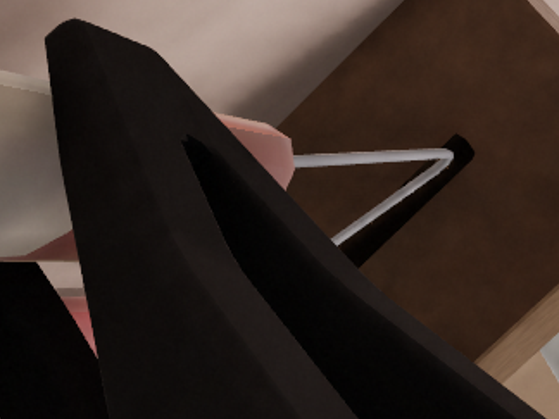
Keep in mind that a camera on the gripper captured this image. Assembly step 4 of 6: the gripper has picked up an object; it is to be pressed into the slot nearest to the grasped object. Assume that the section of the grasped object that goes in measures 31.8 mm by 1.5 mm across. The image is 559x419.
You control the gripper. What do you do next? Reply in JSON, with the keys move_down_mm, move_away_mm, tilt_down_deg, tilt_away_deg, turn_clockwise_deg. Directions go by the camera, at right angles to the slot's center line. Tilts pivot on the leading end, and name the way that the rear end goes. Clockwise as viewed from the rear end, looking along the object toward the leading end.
{"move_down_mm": 1.0, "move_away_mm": -0.7, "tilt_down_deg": -1, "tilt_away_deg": -1, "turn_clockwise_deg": -9}

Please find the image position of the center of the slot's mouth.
[389, 218]

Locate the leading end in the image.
[380, 210]

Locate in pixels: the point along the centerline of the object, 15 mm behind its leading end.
[342, 207]

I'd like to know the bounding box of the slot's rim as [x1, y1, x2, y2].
[302, 130, 478, 304]

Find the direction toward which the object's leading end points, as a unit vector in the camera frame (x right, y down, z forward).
[0.36, 0.11, 0.93]

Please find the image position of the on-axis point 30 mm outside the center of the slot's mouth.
[312, 208]

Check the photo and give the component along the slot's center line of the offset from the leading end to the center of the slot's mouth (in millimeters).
2.5

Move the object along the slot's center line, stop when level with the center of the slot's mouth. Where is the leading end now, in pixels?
[386, 211]

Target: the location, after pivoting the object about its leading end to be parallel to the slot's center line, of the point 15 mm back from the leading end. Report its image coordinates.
[343, 205]

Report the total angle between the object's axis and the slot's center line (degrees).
1
